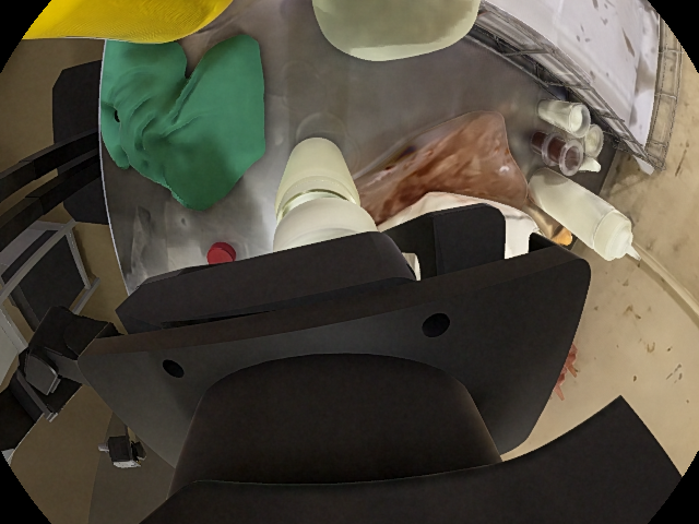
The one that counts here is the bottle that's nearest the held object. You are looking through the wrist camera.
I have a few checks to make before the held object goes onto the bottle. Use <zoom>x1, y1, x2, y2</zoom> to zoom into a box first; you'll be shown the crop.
<zoom>210, 130, 410, 330</zoom>
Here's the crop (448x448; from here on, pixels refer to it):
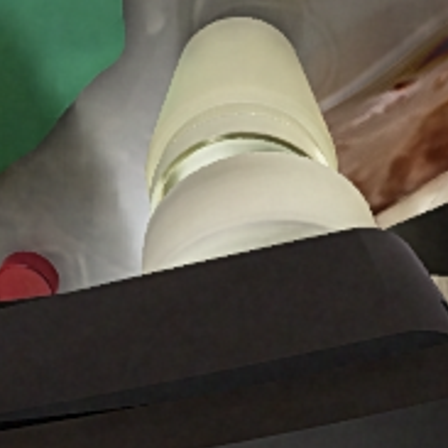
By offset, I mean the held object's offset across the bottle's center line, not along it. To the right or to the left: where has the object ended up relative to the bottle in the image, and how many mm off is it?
To the right, 3.9 mm
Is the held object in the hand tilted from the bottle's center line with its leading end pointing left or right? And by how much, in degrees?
2° left
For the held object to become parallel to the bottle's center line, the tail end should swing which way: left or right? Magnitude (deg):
2° left
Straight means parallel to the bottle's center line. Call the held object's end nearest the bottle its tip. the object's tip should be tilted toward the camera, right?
no
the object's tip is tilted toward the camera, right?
yes
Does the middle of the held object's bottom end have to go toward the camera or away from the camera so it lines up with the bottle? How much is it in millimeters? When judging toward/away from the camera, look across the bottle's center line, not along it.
2.3 mm away
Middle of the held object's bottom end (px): [260, 254]
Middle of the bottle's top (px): [243, 221]
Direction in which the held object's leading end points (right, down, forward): [-0.14, -0.67, 0.73]
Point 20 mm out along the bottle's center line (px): [244, 261]
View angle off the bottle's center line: 28°
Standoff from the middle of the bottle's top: 20.9 mm
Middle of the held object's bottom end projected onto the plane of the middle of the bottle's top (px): [257, 212]
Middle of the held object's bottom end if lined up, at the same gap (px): [244, 263]
